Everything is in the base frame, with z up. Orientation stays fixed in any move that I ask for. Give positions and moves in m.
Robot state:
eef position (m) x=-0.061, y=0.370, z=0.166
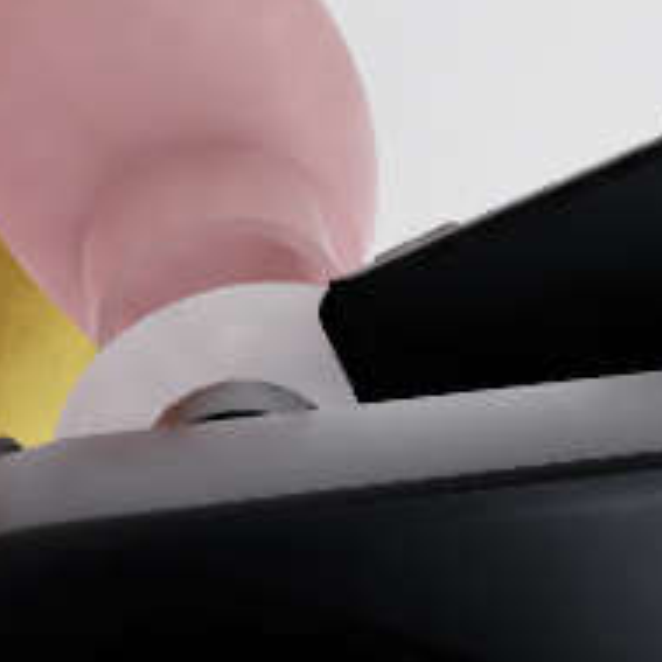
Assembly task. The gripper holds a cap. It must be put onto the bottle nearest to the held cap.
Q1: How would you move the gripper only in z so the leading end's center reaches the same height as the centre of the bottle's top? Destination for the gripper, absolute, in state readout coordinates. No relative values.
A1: x=-0.061, y=0.370, z=0.151
